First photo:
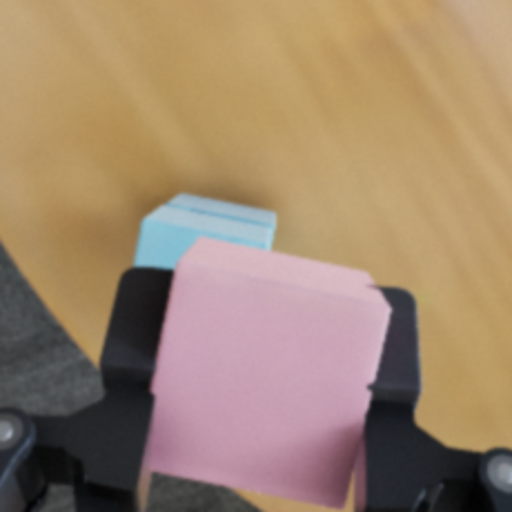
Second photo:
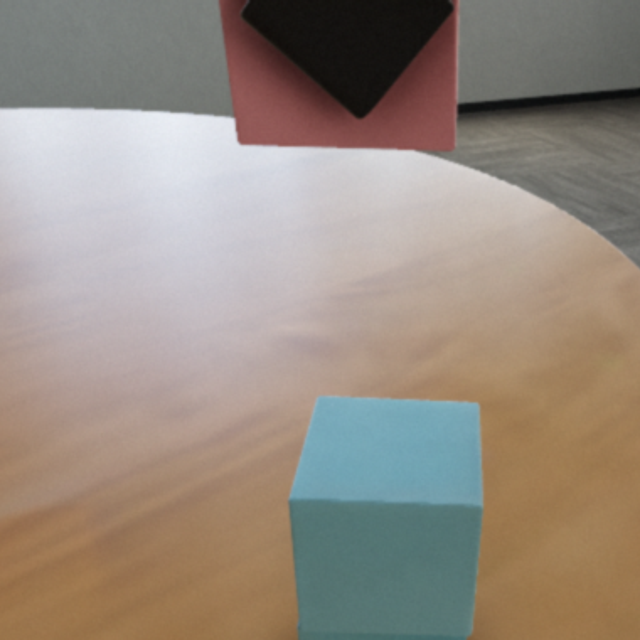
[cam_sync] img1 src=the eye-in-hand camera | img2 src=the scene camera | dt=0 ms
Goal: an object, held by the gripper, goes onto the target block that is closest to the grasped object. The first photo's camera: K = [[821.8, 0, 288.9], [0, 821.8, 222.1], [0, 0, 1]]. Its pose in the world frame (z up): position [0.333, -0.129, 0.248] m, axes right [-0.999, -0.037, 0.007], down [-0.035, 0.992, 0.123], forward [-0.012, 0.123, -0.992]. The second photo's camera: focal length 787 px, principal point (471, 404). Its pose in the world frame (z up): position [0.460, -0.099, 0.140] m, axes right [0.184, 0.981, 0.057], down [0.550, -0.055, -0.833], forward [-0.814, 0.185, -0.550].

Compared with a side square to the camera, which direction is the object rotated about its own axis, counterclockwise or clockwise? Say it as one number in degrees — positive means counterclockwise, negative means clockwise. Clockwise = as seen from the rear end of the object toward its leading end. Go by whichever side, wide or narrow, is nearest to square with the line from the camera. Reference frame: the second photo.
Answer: -7
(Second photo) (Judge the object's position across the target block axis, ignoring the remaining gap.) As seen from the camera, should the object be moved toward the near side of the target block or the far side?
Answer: near
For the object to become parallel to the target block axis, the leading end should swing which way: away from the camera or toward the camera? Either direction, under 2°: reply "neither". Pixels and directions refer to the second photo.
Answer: neither
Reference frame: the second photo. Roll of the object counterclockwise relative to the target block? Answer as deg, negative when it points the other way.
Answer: 0
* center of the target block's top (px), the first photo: (192, 294)
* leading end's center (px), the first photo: (265, 336)
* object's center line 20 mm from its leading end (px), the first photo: (263, 368)
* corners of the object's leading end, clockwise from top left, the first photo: (198, 235), (369, 271), (331, 436), (163, 401)
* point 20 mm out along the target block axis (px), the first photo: (182, 314)
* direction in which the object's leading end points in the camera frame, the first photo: [-0.01, -0.10, 1.00]
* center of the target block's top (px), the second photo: (392, 445)
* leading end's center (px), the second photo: (358, 121)
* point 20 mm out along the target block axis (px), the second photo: (393, 342)
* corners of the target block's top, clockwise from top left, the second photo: (316, 393), (480, 400), (484, 507), (286, 501)
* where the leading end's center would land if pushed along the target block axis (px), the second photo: (364, 390)
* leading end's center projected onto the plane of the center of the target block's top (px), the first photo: (270, 282)
